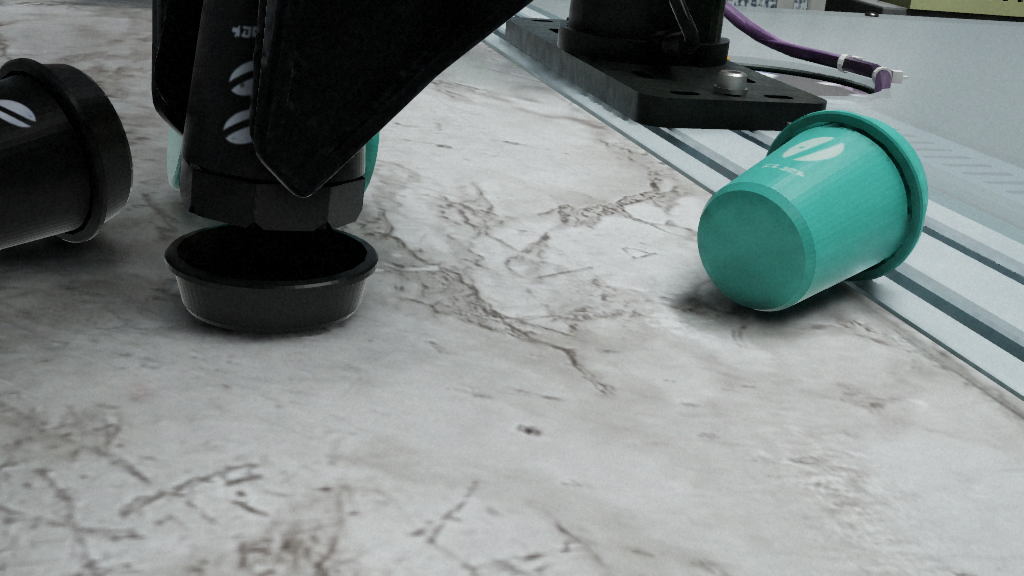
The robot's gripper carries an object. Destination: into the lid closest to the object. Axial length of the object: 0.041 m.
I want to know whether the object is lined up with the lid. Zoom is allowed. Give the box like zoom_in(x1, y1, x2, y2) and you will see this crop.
zoom_in(120, 50, 430, 360)
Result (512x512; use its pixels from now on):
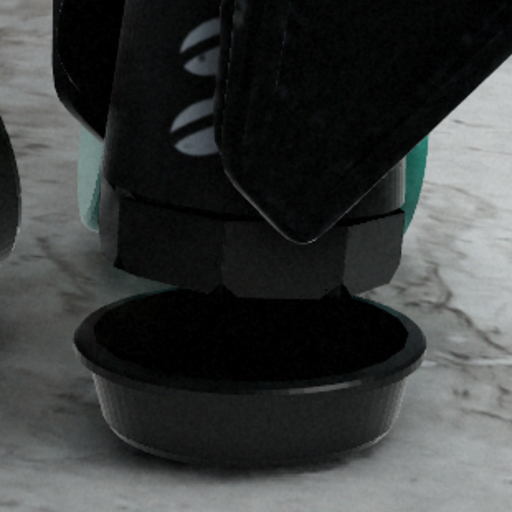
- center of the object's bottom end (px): (247, 260)
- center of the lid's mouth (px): (253, 330)
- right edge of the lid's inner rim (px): (408, 333)
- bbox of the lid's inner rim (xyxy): [93, 286, 406, 382]
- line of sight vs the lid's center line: 72°
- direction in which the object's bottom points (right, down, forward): [-0.14, 0.95, 0.28]
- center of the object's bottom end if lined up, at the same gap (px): (254, 261)
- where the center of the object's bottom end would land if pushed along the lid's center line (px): (247, 330)

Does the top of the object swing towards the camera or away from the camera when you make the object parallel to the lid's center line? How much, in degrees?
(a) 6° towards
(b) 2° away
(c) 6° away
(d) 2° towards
d

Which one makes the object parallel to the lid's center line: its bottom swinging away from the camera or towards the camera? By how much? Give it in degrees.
2° away

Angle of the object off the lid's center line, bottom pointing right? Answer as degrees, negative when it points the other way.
-4

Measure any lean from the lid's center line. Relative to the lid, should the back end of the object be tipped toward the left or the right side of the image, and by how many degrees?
Toward the left side, 4 degrees
